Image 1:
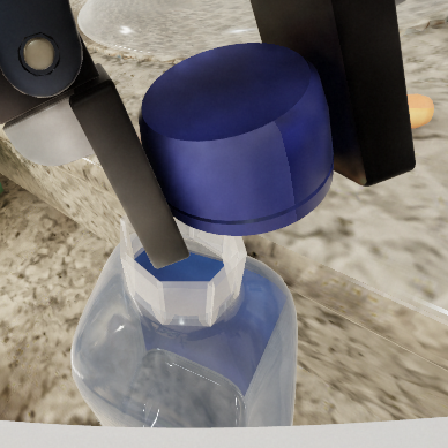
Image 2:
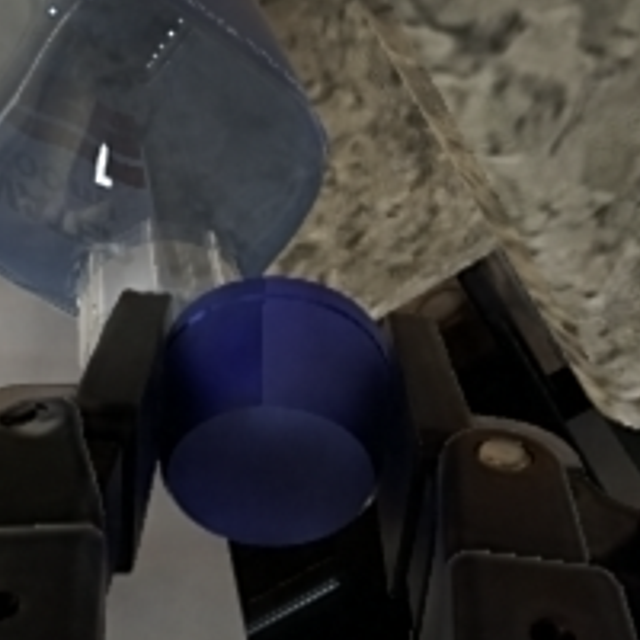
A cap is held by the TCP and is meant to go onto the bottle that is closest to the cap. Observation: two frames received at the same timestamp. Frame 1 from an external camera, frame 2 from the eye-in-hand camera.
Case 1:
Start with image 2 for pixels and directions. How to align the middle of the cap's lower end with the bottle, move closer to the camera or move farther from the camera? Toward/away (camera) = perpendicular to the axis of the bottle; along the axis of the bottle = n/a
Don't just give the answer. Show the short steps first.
Image 2: leading end at (276, 362), bottle at (170, 355)
Image 1: leading end at (232, 171), bottle at (177, 234)
Let g be the gap along the axis, d the offset away from image 2's camera, and s the offset to the right in image 2
s ≈ 14.5 mm
In image 2 it looks 3.2 mm out along the axis: 0.67 g + 0.74 d - 0.06 s = 3.2
In image 1 it looks 13.1 mm out along the axis: 0.58 g - 0.7 d + 0.42 s = 13.1
Solving: g = 8.9 mm, d = -2.6 mm
Answer: Farther
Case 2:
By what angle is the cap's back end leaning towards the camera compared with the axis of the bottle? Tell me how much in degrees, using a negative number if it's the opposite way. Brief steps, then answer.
If it were straight, the cap would be seen about 44° from end-on
It's seen about 42° from end-on
Its back end leans 44 - 42 = 2° closer to the camera, so its leading end points farther from the camera
Answer: 2
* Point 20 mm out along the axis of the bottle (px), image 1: (175, 166)
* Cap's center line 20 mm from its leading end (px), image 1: (216, 95)
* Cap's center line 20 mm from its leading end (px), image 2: (271, 471)
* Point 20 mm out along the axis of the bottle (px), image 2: (184, 457)
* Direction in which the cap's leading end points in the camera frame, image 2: [-0.01, -0.60, 0.80]
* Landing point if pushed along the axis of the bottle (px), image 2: (264, 322)
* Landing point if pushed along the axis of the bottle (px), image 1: (229, 200)
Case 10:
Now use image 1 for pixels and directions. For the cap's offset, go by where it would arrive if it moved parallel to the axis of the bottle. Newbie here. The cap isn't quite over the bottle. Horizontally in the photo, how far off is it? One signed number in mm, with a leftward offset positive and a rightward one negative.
-10.0 mm
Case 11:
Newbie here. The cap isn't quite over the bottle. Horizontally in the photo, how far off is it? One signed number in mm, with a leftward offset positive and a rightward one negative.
-10.0 mm
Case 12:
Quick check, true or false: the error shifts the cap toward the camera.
False
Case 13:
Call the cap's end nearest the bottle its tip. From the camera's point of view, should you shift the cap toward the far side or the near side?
The near side
